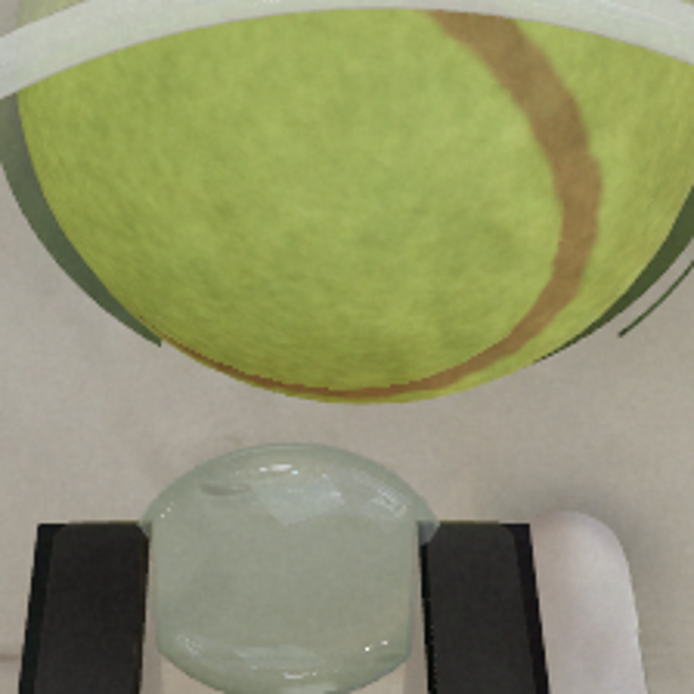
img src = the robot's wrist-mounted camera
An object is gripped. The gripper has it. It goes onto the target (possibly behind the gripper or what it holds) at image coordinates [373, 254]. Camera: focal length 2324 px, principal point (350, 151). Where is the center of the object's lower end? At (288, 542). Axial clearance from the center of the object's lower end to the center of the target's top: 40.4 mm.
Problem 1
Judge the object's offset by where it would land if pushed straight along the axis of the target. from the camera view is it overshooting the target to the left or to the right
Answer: to the left
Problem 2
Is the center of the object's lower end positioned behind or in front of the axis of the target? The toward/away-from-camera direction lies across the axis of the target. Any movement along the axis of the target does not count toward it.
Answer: in front
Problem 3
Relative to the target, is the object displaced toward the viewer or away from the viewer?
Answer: Toward the viewer
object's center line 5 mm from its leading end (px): (288, 597)
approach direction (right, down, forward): [-0.01, -0.54, 0.84]
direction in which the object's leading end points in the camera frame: [-0.02, -0.56, 0.83]
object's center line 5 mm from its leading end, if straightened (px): (287, 596)
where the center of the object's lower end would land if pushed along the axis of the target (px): (293, 200)
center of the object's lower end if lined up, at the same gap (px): (385, 602)
